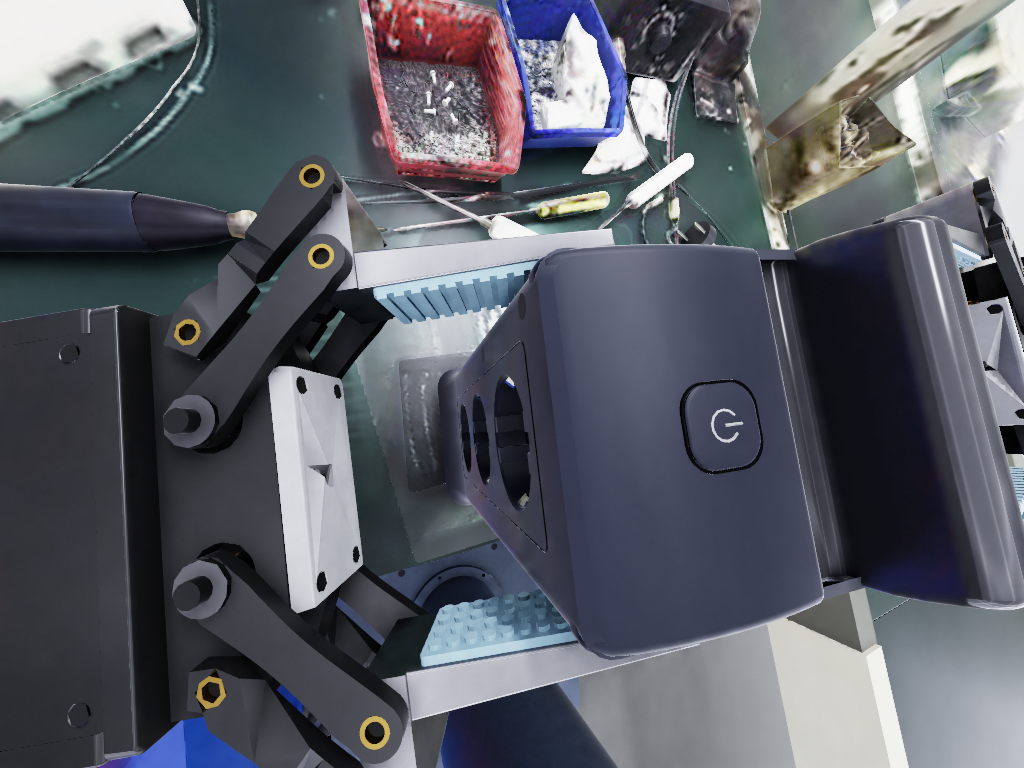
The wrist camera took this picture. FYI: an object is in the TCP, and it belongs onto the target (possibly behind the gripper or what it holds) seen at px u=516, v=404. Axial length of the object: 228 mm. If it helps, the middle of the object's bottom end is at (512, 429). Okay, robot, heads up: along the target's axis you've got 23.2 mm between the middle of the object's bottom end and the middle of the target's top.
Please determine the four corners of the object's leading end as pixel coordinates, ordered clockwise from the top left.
(435, 370), (568, 360), (584, 486), (448, 508)

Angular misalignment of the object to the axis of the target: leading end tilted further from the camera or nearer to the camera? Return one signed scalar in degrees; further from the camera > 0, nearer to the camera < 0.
+7

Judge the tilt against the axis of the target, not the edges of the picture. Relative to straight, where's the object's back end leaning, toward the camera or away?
It's leaning toward the camera.

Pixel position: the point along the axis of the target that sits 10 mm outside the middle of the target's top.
(521, 403)

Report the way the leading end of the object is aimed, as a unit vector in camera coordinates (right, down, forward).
[-0.23, 0.13, 0.97]

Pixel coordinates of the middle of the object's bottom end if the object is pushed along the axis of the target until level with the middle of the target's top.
(502, 430)

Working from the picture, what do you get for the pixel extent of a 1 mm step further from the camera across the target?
1.1

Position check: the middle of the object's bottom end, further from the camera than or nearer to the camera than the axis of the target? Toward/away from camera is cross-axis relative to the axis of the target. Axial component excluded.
nearer

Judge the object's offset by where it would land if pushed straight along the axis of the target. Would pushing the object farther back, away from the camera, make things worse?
No
